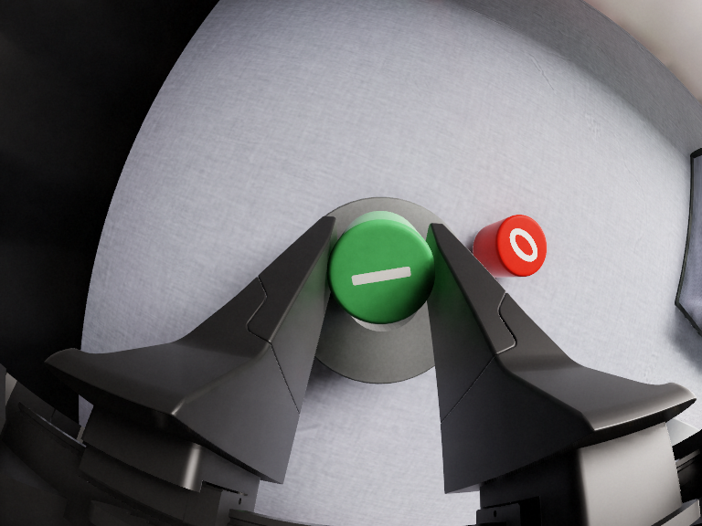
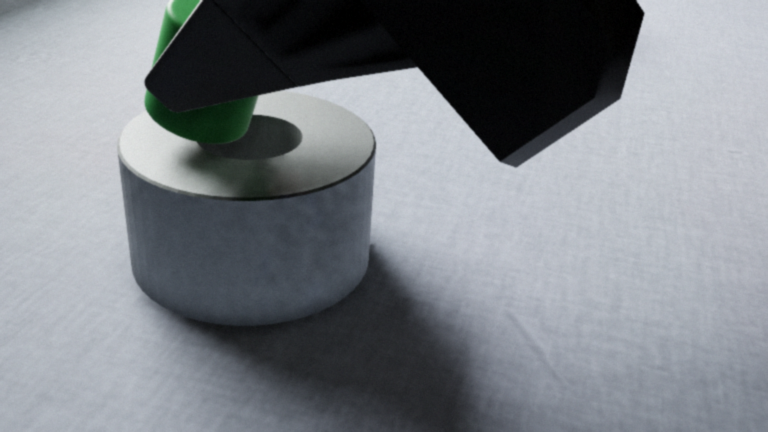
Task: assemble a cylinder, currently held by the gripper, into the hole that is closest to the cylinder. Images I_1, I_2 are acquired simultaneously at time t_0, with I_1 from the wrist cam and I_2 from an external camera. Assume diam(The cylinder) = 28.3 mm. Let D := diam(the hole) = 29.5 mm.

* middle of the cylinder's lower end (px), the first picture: (380, 251)
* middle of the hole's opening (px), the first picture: (383, 291)
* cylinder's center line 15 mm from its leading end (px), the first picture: (380, 262)
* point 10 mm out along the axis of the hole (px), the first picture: (386, 292)
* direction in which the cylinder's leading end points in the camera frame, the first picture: [0.08, -0.25, 0.97]
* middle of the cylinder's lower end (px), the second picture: (196, 115)
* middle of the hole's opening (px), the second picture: (249, 135)
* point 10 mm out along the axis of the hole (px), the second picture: (248, 102)
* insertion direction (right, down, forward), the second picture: [-0.06, 0.86, 0.51]
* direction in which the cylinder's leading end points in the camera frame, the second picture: [-0.36, 0.76, 0.53]
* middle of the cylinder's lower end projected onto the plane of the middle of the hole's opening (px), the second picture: (197, 137)
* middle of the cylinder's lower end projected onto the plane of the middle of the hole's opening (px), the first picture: (378, 253)
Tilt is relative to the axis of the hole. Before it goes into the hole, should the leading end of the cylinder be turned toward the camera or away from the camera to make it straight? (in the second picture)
toward
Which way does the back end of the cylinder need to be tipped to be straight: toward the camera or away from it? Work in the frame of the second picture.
The back end needs to be tipped away from the camera.
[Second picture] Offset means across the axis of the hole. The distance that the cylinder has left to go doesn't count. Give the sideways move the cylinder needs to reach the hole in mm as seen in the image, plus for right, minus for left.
+14.2 mm
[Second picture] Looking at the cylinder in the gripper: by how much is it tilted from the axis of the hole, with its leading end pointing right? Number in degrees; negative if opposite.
-16
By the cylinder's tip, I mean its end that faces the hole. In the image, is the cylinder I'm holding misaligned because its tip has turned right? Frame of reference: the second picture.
No
